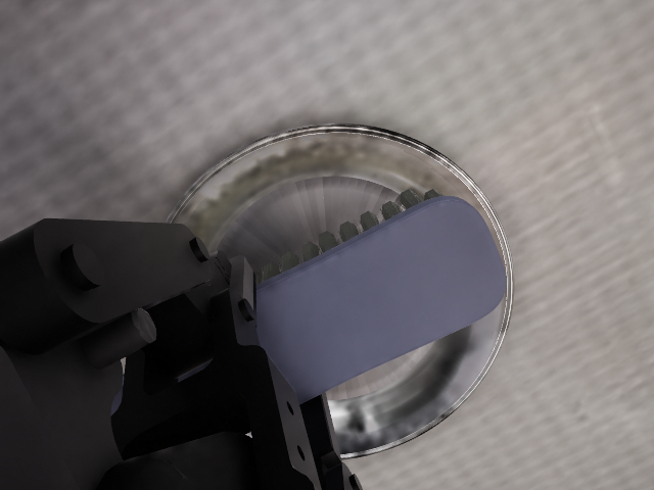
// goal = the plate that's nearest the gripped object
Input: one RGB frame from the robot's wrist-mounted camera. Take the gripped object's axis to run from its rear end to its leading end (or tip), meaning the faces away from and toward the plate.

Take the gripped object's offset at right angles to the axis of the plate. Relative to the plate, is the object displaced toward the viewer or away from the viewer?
Toward the viewer
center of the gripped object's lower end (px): [327, 279]
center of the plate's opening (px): [334, 311]
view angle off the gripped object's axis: 24°
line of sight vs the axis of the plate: 27°
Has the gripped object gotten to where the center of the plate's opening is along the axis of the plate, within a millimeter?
no
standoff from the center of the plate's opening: 14.2 mm
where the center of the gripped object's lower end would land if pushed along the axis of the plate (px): [323, 264]
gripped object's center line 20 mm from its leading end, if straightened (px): [332, 306]
